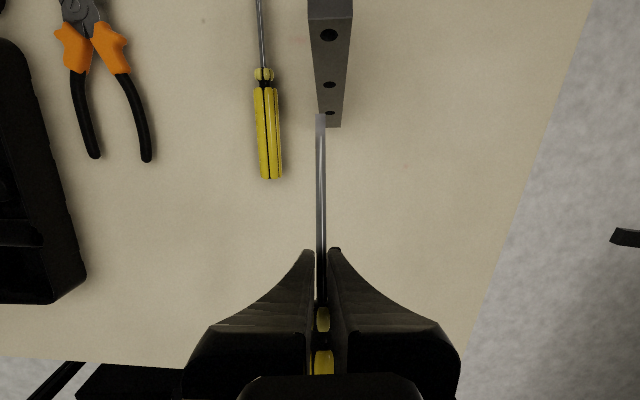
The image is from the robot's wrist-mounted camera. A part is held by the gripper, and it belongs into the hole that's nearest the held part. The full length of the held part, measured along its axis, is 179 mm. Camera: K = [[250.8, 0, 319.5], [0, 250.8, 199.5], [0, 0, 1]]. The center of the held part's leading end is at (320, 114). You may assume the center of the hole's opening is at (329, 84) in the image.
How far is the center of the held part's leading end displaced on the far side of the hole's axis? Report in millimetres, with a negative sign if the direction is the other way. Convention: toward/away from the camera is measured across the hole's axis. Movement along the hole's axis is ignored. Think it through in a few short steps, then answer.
Leading end at (320, 114), hole at (329, 84)
Gap along the axis ≈ 17.3 mm
Pushed straight in, it lands at (319, 79)
Its miss has a component of 5.6 px towards the camera
Scale that way ≈ 1.05 px/mm
Offset = 5.6 / 1.05 = 5.3 mm
So: -5.3
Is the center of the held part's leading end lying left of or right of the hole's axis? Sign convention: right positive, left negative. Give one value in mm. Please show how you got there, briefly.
Leading end at (320, 114), hole at (329, 84)
Gap along the axis ≈ 17.3 mm
Pushed straight in, it lands at (319, 79)
Its miss has a component of 9.7 px left
Scale that way ≈ 1.99 px/mm
Offset = 9.7 / 1.99 = 4.9 mm
So: -4.9
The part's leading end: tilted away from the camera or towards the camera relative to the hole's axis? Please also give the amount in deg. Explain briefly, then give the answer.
If it were straight, the part would be seen about 68° from end-on
It's seen about 69° from end-on
Its tail end leans 69 - 68 = 1° away from the camera, so its leading end points towards the camera
So: towards, 1°
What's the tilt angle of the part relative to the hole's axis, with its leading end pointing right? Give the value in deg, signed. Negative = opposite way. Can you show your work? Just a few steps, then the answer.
Leading end at (320, 114)
50 mm back along its center line: (321, 216)
If it were straight, that would be at (321, 216)
The difference has a component of 0.5 px left
At about 2.09 px/mm, that's 0.5 / 2.09 = 0.2 mm
Its tail end leans asin(0.2 / 50) = 0° that way
So: 0
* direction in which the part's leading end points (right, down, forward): [-0.01, -1.00, 0.04]
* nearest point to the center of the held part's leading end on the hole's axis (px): (330, 117)
